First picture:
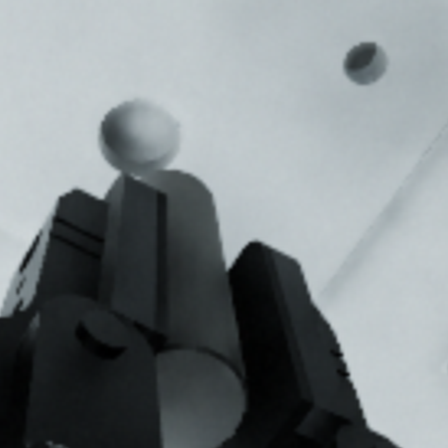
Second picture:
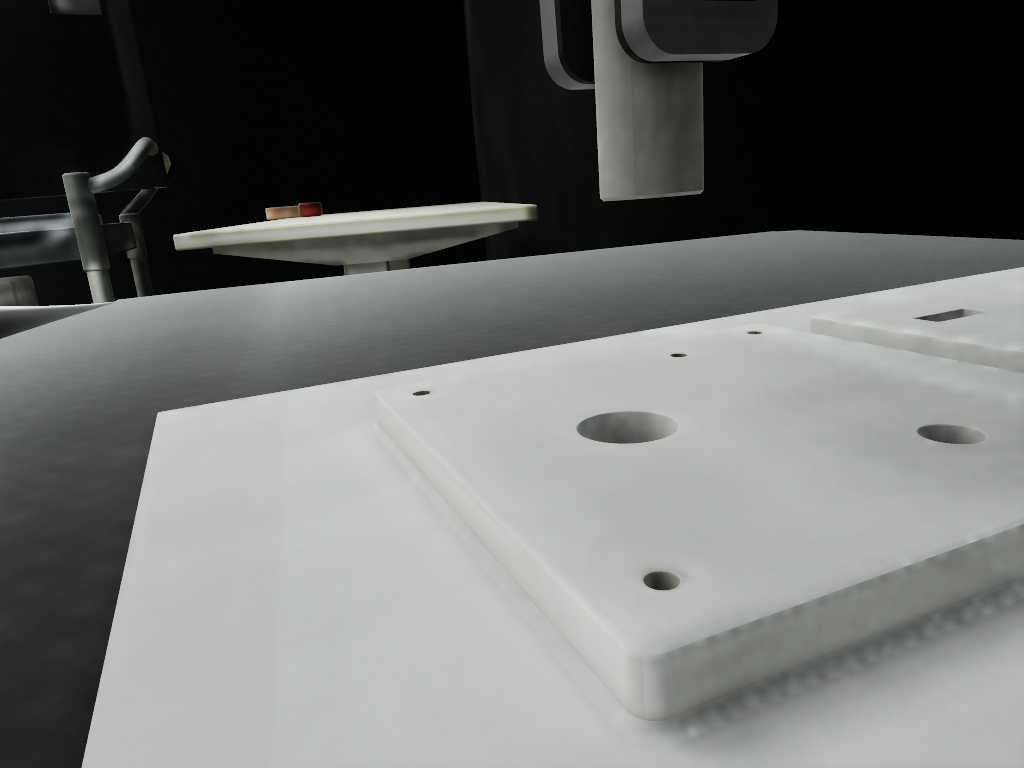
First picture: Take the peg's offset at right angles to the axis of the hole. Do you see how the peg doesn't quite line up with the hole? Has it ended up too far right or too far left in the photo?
It's ended up too far right.

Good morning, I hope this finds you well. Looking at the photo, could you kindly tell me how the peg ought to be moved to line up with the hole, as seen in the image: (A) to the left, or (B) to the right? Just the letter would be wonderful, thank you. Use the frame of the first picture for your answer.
A

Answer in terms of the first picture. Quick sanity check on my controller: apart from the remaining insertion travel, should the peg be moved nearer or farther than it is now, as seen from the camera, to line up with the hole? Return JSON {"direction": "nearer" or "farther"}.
{"direction": "farther"}

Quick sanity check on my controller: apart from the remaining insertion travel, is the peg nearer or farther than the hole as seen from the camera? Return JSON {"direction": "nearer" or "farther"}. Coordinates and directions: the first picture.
{"direction": "nearer"}
